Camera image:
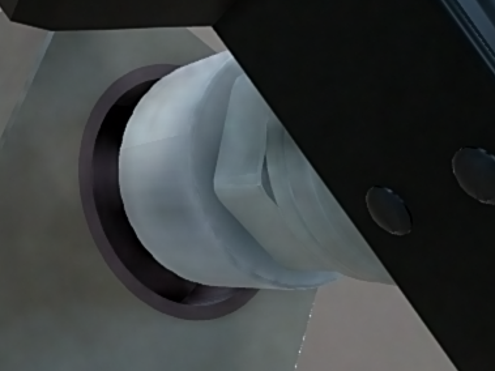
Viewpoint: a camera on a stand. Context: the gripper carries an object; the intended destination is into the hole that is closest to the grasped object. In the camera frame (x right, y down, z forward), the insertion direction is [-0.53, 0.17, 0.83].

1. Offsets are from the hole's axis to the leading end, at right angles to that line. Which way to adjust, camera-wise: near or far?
Near.
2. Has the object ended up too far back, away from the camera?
Yes
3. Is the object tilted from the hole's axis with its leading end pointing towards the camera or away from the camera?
away
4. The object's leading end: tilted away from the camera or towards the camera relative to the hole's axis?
away
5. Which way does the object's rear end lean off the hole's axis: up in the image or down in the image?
down
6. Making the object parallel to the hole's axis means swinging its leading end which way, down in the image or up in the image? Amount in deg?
5° down
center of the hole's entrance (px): (187, 190)
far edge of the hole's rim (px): (265, 163)
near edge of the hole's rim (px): (99, 220)
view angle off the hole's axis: 42°
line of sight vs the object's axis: 31°
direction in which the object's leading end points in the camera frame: [-0.36, 0.01, 0.93]
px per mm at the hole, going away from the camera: 4.9
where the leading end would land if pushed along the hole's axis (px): (192, 183)
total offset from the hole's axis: 2 mm
